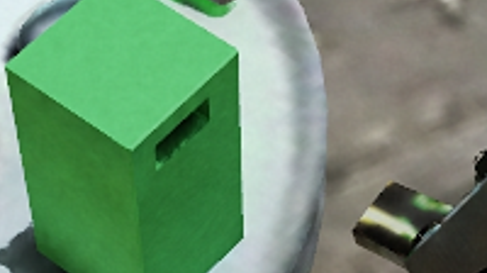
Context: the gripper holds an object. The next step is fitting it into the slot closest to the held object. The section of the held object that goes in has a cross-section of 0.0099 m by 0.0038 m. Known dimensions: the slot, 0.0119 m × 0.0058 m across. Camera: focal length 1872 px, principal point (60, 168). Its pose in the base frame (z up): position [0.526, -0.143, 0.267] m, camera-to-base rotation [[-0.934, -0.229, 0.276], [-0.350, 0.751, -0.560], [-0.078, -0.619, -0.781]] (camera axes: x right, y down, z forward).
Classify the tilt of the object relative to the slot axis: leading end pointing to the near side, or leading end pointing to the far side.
far side

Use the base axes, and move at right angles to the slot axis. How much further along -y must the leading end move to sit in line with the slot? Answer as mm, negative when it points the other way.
-4

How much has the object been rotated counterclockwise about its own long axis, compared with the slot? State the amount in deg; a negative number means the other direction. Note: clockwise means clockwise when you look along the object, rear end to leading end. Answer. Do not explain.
8

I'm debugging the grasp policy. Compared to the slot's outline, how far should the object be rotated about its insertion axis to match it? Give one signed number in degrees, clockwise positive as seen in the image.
8°

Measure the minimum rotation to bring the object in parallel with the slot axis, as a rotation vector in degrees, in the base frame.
[-4, -9, -2]

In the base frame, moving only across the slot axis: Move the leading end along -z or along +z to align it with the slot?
-z

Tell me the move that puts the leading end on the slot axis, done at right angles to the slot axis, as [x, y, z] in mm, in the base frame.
[1.8, 4.3, -2.6]

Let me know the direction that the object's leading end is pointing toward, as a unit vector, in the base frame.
[0.92, -0.36, -0.17]

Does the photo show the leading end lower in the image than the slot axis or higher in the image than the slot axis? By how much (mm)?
higher, 5 mm

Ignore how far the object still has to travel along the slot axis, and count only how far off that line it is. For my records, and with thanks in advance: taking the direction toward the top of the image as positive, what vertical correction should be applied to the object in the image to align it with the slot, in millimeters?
-5 mm
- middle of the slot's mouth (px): (182, 133)
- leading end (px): (372, 211)
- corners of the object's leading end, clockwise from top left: (389, 178), (394, 194), (355, 244), (350, 229)
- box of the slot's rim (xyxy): [154, 96, 209, 171]
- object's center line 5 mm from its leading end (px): (402, 225)
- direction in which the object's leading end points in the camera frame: [-0.72, -0.37, 0.58]
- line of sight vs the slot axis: 64 degrees
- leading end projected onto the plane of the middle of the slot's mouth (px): (203, 103)
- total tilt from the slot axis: 10 degrees
